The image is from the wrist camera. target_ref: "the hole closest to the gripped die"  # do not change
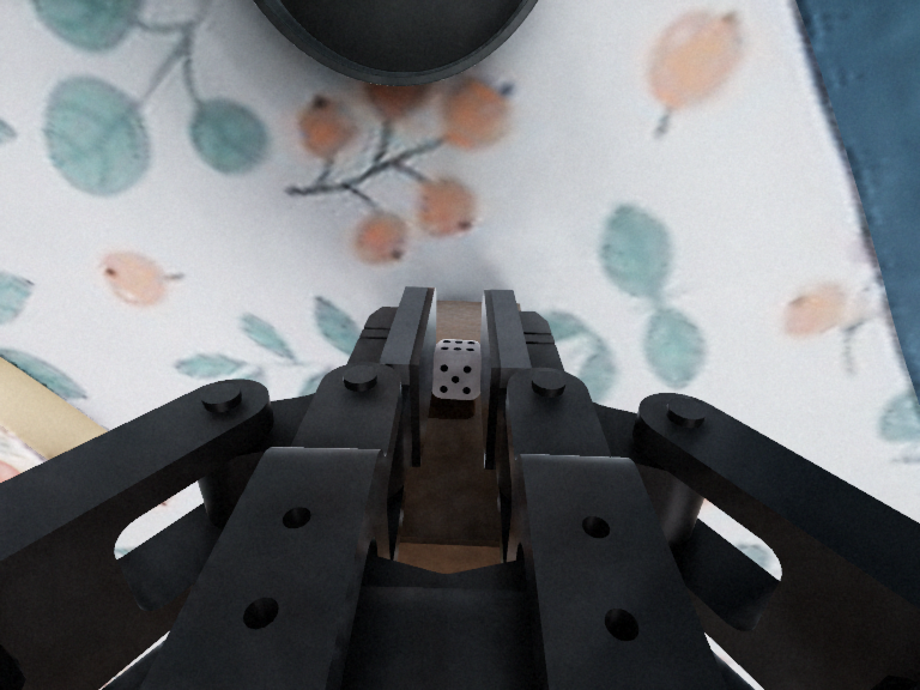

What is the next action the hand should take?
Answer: Swing the gripped die's back end 9° nearer to the camera, pivoting on its leading end. Turn it 3° anticlockwise, as seen from its back end. Shift the gripped die 2.5 mm to the left. Then guide it straight in.
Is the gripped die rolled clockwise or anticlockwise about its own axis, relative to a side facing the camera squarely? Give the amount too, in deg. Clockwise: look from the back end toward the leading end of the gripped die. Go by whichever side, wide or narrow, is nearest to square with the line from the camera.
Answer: Clockwise, 4°
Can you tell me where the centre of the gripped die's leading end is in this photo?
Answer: (456, 391)
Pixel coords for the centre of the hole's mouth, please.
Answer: (446, 400)
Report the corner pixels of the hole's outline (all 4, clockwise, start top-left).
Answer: (420, 383), (475, 385), (475, 420), (414, 417)
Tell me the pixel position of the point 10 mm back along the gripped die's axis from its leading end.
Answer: (457, 354)
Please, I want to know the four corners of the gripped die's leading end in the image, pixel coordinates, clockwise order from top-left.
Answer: (436, 380), (481, 383), (479, 404), (430, 401)
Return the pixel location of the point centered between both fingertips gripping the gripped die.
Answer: (457, 339)
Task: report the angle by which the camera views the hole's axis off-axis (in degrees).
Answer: 54°
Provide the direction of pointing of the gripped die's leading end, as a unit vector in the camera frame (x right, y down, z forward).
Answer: [-0.03, 0.93, 0.36]
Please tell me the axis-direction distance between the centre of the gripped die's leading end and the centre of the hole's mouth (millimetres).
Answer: 2.8 mm
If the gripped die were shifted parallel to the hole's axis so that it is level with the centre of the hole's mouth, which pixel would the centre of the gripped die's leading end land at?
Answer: (456, 400)
